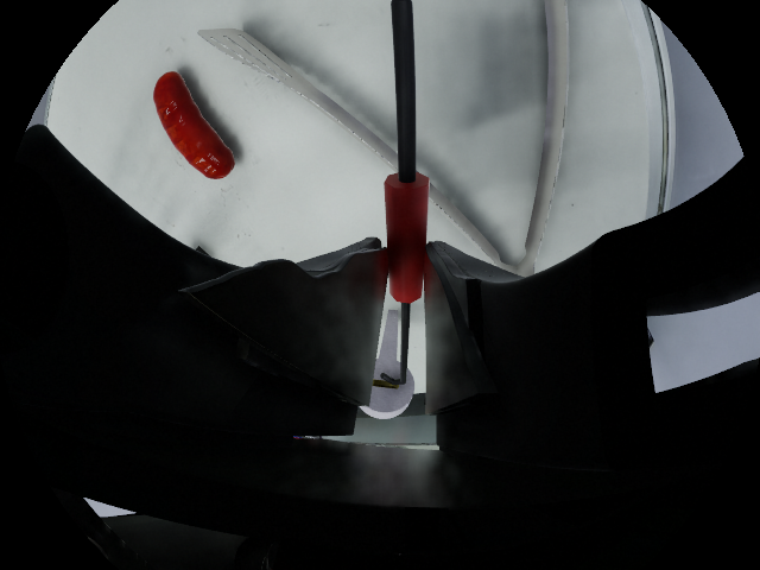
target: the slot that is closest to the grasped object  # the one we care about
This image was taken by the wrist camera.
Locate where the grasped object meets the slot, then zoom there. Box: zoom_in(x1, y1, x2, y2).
zoom_in(340, 300, 460, 420)
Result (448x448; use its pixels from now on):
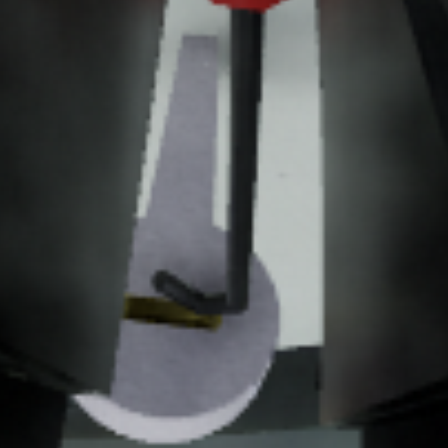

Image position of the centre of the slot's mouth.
[168, 312]

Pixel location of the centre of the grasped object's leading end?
[202, 309]

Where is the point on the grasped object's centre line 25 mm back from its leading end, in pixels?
[200, 261]

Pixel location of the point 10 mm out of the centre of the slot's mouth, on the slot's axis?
[171, 296]

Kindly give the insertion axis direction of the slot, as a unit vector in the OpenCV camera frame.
[-0.05, 0.68, 0.73]

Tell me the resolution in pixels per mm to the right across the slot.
4.5

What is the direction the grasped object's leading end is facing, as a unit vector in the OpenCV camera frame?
[0.06, 0.69, 0.72]

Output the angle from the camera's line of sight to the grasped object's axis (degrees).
23

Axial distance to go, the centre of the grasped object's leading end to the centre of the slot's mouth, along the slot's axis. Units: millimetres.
Hard to tell at this size: about 0 to 24 mm. A closer look would settle it.

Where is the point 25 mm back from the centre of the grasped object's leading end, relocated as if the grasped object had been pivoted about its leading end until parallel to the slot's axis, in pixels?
[213, 263]

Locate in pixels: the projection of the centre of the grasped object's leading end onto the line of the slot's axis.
[169, 305]

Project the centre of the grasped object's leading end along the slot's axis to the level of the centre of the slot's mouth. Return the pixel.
[200, 315]

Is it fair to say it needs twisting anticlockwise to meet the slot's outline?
Yes

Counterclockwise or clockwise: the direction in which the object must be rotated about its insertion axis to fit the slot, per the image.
counterclockwise

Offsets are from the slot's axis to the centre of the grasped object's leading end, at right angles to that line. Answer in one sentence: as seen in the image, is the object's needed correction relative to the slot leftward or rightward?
Its needed correction is leftward.

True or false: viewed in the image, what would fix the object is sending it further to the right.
False

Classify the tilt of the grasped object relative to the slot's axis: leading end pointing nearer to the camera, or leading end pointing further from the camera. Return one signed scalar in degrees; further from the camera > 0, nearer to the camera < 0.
0

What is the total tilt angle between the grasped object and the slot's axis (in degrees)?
6
